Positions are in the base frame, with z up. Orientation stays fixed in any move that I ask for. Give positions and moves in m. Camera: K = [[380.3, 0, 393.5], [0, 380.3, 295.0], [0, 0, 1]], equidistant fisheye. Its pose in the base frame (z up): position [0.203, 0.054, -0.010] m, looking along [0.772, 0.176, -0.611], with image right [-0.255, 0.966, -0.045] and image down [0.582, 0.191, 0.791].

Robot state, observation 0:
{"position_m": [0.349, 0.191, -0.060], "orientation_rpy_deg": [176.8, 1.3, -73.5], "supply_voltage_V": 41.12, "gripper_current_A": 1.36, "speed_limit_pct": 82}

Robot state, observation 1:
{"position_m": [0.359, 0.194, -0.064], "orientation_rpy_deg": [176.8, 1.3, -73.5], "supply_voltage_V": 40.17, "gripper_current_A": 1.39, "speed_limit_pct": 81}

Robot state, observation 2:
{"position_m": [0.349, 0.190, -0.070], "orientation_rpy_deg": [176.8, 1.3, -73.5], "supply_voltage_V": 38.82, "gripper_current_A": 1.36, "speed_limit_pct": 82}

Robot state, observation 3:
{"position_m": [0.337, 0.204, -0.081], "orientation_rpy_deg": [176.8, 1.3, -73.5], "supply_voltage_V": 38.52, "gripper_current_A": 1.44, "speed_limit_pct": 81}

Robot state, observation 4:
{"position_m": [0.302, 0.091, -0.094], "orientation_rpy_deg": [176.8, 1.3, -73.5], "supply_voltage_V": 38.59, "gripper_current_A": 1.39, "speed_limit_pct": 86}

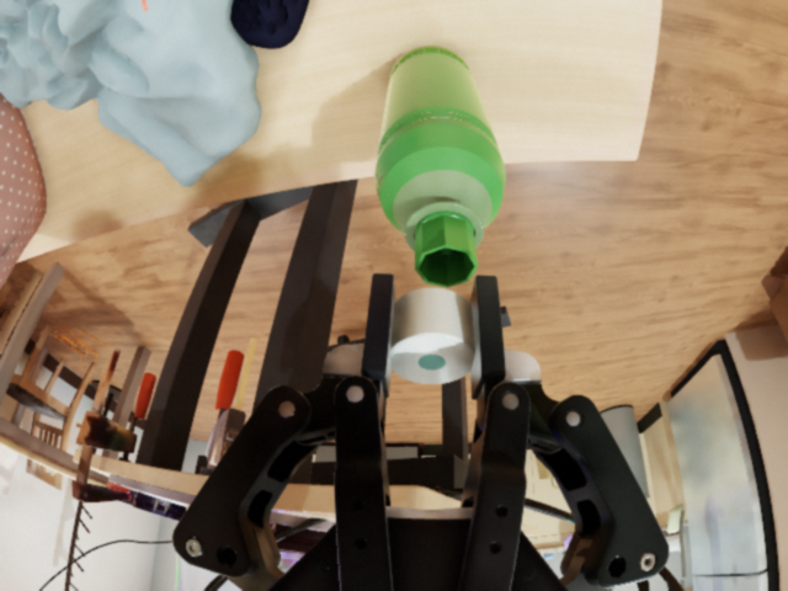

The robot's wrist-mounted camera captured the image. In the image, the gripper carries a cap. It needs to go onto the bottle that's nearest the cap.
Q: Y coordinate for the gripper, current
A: 0.091

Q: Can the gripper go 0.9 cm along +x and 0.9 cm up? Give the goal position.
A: [0.311, 0.091, -0.085]
